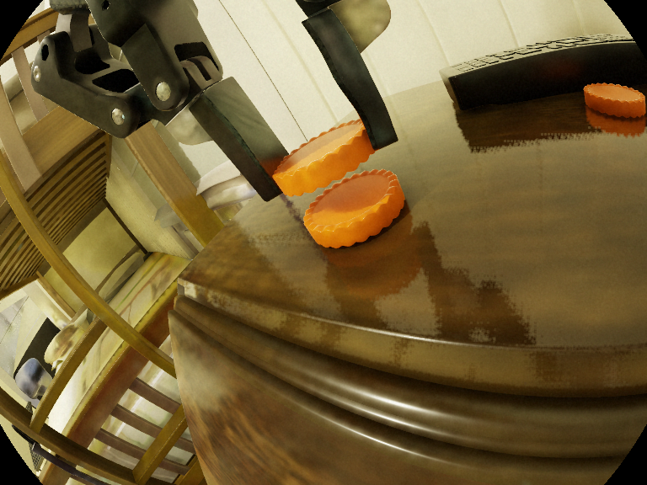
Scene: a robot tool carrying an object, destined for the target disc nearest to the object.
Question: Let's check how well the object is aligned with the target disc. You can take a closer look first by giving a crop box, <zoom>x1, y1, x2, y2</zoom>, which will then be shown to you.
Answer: <zoom>260, 110, 430, 280</zoom>
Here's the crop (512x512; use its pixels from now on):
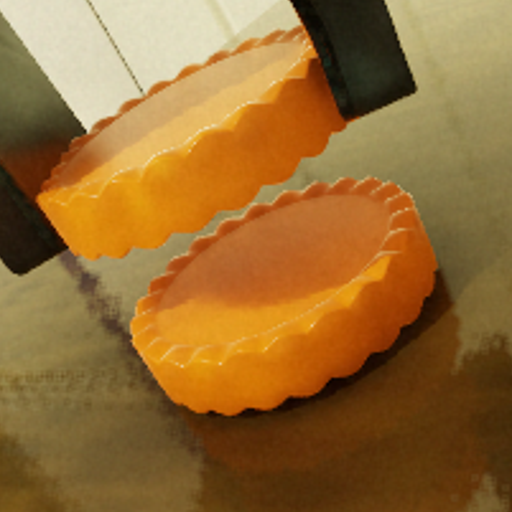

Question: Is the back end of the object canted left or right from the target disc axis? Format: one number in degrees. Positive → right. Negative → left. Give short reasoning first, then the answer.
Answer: Leading end at (209, 162)
10 mm back along its center line: (157, 75)
If it were straight, that would be at (159, 74)
The difference has a component of 1.9 px left
At about 10.71 px/mm, that's 1.9 / 10.71 = 0.2 mm
Its back end leans asin(0.2 / 10) = 1° that way, so its leading end points right
Answer: -1

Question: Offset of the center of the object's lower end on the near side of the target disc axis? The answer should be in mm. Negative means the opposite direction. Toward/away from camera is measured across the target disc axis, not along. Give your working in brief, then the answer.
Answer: Leading end at (209, 162), target disc at (264, 257)
Gap along the axis ≈ 11.1 mm
Pushed straight on, it lands at (259, 253)
Its miss has a component of 6.5 px to the far side
Scale that way ≈ 3.93 px/mm
Offset = 6.5 / 3.93 = 1.7 mm
Answer: -1.7
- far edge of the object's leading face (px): (190, 128)
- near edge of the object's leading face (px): (237, 213)
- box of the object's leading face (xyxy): [70, 81, 359, 262]
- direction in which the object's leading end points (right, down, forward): [0.49, 0.71, 0.51]
